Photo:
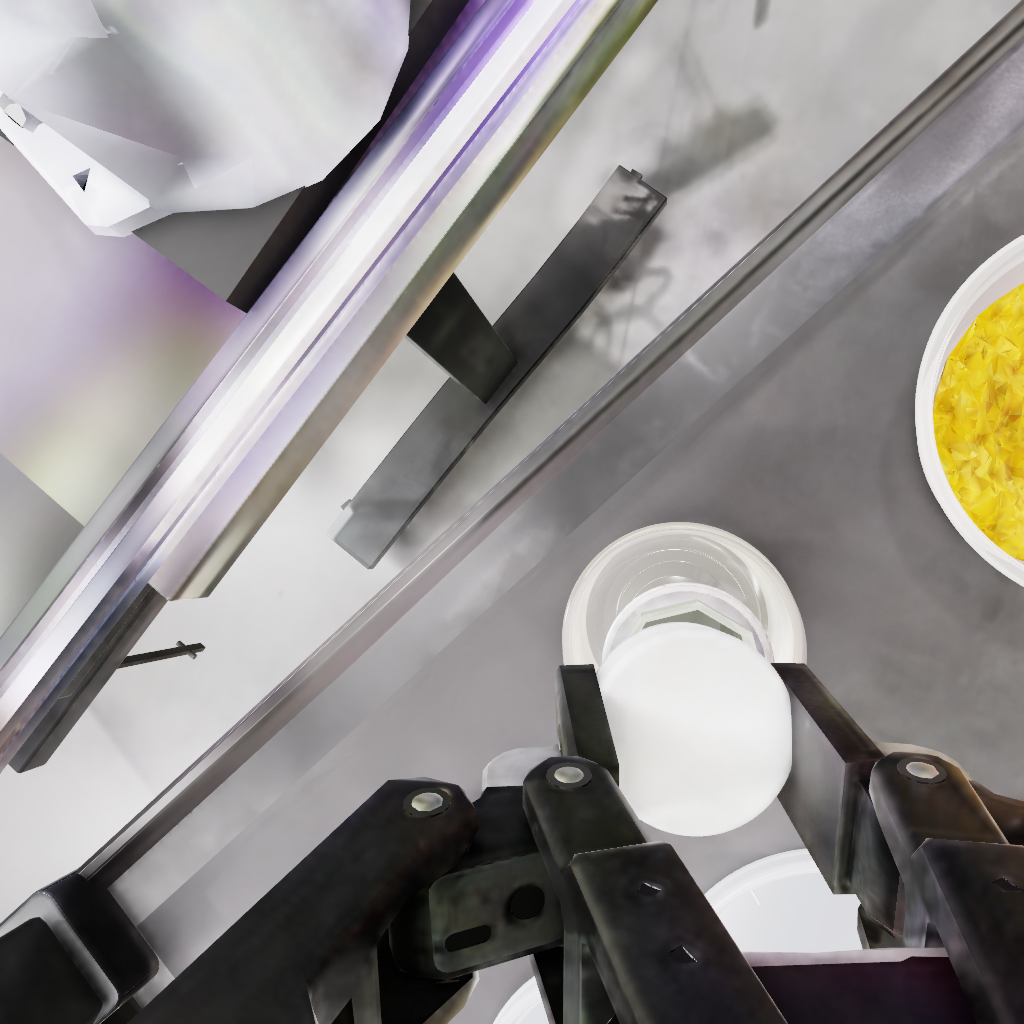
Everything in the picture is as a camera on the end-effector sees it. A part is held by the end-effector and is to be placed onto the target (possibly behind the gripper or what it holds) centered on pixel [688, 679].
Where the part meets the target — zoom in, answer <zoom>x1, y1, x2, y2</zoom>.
<zoom>490, 510, 920, 940</zoom>
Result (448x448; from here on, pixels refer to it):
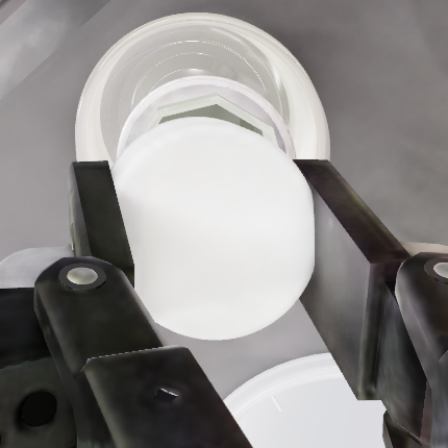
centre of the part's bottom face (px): (198,217)
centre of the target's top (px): (206,176)
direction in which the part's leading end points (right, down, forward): [0.01, 0.08, 1.00]
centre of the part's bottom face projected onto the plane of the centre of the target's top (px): (197,210)
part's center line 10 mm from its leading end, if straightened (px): (200,228)
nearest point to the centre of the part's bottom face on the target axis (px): (208,182)

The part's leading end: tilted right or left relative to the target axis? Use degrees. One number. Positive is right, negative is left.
-8

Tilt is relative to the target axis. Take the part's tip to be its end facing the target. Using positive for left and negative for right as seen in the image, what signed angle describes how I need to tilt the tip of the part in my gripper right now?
-8°

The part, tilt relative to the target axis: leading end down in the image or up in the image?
down

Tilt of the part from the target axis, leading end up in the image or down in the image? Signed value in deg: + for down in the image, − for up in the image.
2

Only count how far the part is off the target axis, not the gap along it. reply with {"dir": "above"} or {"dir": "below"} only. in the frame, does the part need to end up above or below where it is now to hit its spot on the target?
{"dir": "above"}

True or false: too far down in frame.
True
